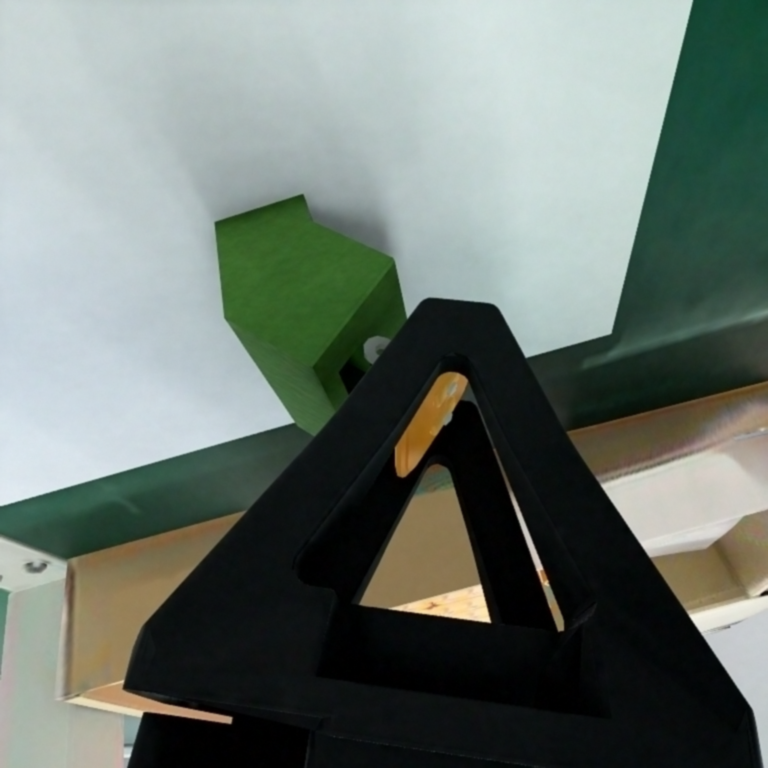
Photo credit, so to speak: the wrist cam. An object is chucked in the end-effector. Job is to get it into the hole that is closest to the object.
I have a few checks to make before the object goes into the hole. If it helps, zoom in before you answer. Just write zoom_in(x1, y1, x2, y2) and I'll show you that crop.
zoom_in(270, 220, 490, 440)
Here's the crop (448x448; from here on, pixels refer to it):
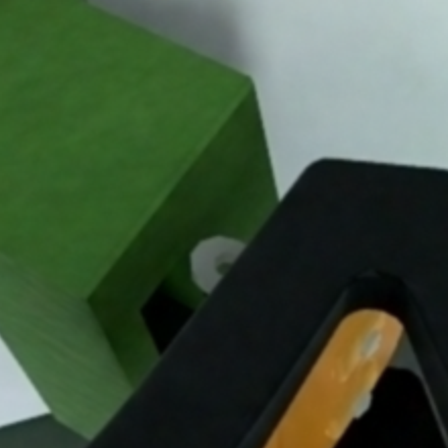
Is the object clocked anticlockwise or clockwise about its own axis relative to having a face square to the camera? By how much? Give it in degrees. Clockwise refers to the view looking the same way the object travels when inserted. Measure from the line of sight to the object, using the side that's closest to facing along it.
Clockwise, 28°
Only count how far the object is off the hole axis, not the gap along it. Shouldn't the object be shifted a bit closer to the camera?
No
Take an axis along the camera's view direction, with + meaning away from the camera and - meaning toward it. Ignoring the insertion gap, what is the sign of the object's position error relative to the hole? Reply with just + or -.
-
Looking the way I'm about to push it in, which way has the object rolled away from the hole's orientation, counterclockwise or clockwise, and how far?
Clockwise, 8°.
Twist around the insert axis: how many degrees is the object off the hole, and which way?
8°, clockwise
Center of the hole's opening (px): [178, 315]
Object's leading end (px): [198, 286]
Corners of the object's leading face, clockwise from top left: [209, 229], [213, 305], [187, 338], [180, 265]
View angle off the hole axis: 66°
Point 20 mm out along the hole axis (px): [325, 397]
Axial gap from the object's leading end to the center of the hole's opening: 5 mm
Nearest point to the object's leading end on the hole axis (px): [212, 334]
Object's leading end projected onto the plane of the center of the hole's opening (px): [161, 266]
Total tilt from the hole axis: 4°
